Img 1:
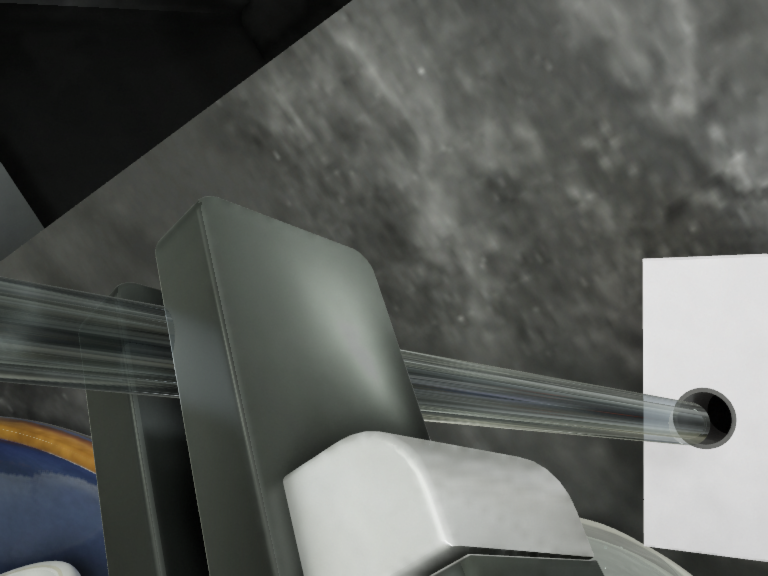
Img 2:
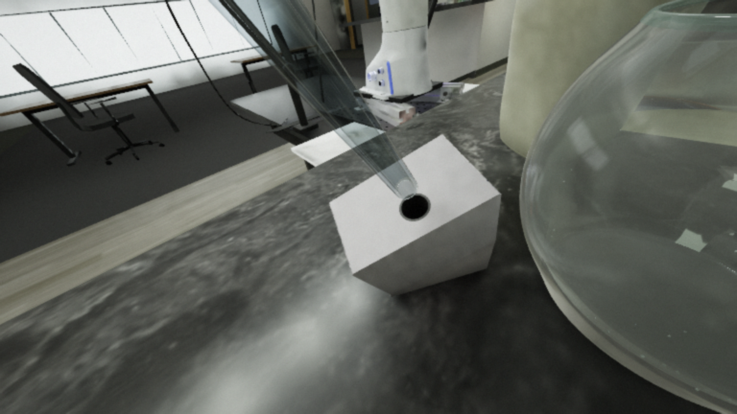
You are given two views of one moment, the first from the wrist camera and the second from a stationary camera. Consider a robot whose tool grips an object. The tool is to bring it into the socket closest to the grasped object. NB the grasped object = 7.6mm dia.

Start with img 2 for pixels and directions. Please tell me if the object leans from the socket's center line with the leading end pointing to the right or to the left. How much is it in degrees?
5° right

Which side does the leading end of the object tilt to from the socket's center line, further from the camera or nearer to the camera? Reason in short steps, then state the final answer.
If it were straight, the object would be seen about 36° from end-on
It's seen about 26° from end-on
Its back end leans 36 - 26 = 10° nearer to the camera, so its leading end points further from the camera
Answer: Further
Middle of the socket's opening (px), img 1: (704, 418)
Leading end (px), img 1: (689, 423)
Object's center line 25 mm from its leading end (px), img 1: (625, 414)
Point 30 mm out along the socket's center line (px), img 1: (664, 428)
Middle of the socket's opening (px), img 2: (414, 206)
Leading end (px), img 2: (406, 188)
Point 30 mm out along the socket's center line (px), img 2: (386, 152)
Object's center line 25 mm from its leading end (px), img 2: (375, 149)
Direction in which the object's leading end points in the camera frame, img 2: [0.42, 0.28, 0.87]
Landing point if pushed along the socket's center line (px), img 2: (415, 206)
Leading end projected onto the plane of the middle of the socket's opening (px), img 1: (704, 420)
